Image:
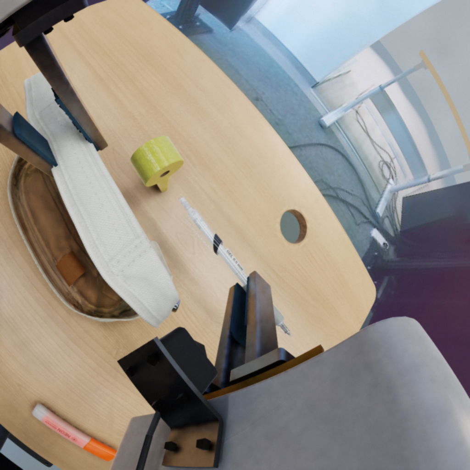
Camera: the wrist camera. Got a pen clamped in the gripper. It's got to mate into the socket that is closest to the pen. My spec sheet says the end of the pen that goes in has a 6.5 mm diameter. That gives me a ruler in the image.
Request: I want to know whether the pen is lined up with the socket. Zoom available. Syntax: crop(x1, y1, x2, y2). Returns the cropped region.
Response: crop(120, 150, 220, 250)
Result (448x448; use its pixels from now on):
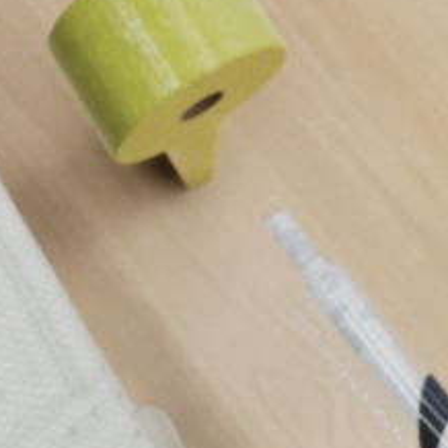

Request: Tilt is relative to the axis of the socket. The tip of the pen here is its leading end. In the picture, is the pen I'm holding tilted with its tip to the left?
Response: Yes

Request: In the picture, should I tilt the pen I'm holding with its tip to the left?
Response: No

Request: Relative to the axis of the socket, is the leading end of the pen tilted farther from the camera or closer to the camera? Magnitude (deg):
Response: 11.9° farther

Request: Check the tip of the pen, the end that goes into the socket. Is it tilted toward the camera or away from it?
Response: Away from it

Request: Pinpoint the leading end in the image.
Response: (265, 205)

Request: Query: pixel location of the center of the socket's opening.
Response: (202, 106)

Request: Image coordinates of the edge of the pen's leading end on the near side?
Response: (262, 201)

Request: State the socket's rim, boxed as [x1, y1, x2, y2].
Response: [181, 92, 222, 120]

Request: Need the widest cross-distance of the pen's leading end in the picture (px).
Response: 31

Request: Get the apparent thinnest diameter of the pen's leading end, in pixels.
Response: 10

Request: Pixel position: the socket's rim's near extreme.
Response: (199, 101)

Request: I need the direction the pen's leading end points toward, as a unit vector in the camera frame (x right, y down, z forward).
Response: [-0.62, -0.78, 0.05]

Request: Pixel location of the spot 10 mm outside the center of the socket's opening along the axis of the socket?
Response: (230, 150)

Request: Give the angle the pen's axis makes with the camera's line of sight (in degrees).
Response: 71.2

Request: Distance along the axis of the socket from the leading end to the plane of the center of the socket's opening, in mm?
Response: 23 mm

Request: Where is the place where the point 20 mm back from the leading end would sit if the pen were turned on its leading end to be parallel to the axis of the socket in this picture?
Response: (325, 297)

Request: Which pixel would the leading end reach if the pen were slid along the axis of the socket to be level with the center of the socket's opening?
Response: (200, 103)

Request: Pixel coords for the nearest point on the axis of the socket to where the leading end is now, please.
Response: (266, 207)

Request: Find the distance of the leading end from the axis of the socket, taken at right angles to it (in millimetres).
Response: 2
